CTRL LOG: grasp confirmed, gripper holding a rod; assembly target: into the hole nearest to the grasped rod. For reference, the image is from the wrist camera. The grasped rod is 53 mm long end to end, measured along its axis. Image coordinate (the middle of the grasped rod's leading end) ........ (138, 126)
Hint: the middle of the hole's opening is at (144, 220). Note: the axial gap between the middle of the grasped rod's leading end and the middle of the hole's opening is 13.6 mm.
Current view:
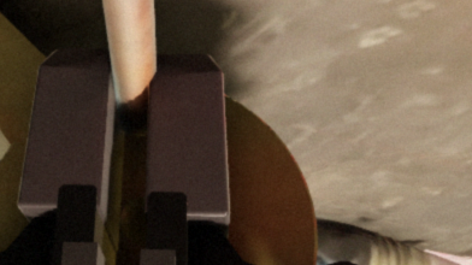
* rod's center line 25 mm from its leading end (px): (126, 10)
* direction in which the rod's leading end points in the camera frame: [0.06, 0.55, 0.83]
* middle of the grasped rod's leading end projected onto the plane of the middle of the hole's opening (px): (143, 169)
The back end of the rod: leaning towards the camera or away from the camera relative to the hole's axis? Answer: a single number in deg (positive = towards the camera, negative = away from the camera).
-1
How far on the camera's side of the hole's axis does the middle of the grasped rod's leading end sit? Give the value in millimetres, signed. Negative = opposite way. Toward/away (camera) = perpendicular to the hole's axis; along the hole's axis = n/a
-7.7
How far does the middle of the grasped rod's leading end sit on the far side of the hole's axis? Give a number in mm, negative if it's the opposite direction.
7.7
